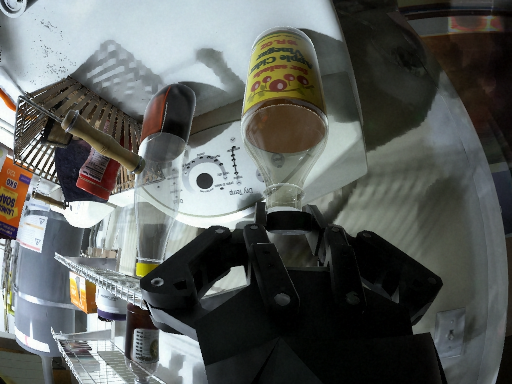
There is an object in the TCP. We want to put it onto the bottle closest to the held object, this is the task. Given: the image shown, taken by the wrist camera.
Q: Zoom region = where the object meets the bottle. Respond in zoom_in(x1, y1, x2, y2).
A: zoom_in(240, 180, 340, 280)
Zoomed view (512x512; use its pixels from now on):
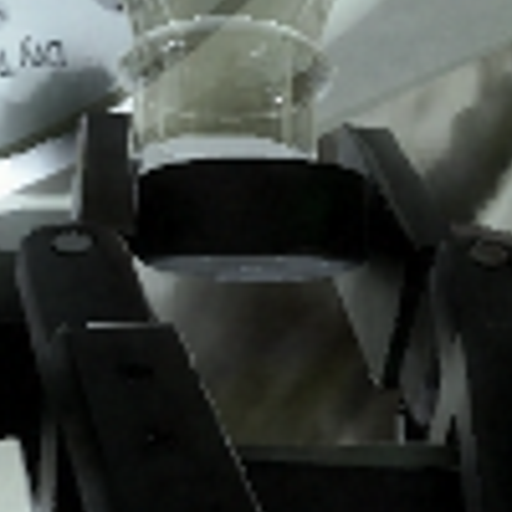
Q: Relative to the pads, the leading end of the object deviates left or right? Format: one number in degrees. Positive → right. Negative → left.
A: 0
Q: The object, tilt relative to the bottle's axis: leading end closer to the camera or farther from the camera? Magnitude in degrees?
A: Closer, 4°
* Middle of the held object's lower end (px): [253, 180]
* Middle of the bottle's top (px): [223, 163]
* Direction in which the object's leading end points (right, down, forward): [0.05, -0.95, 0.29]
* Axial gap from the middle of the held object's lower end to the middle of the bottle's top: 1.5 mm
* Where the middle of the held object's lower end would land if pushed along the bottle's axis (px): [253, 169]
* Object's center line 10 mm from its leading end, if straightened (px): [252, 254]
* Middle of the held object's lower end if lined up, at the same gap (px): [223, 174]
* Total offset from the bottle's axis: 4.6 mm
